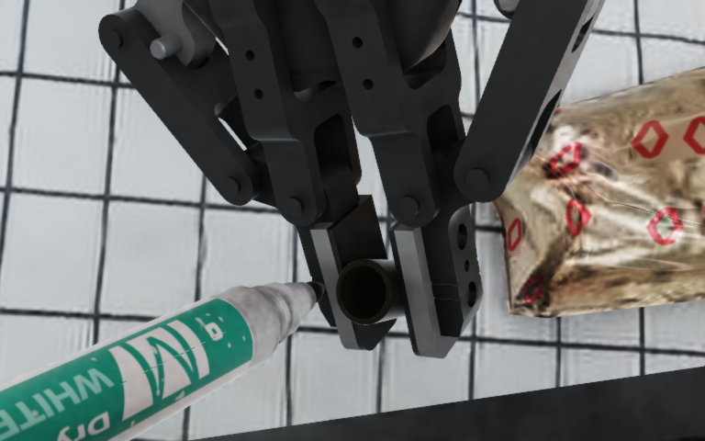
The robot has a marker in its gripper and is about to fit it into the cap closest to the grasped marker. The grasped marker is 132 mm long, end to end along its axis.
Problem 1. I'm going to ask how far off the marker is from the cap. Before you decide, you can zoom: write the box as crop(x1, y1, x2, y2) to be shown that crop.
crop(250, 150, 440, 340)
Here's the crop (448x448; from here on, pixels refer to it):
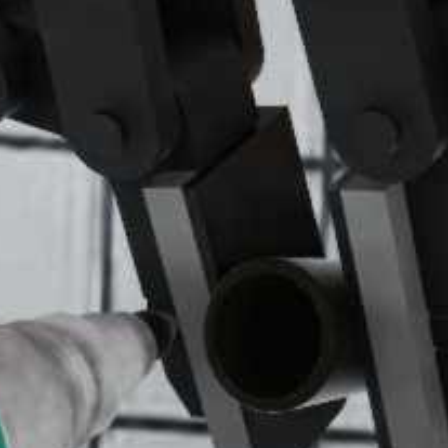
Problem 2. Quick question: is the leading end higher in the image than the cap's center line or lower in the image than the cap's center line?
Higher
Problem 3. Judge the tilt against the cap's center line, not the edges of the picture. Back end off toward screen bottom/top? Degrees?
Toward screen bottom, 12°
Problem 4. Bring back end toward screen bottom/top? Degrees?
Toward screen top, 12°
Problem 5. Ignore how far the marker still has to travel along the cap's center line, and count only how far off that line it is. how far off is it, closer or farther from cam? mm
closer, 1 mm
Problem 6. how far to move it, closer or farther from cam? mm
farther, 1 mm
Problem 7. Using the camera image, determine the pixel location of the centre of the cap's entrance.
(266,335)
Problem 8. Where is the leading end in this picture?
(172,323)
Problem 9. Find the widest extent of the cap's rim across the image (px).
127 px
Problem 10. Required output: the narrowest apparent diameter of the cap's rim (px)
108 px
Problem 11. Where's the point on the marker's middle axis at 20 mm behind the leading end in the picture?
(50,384)
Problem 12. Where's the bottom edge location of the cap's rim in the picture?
(272,398)
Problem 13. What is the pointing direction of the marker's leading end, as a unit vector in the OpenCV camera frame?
[0.49, -0.19, 0.85]
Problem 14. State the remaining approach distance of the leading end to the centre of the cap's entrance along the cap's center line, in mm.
19 mm
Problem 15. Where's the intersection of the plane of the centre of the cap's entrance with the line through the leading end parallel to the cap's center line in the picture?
(274,314)
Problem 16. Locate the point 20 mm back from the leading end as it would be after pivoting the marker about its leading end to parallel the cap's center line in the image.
(44,334)
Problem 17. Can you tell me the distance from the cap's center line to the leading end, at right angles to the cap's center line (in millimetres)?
2 mm
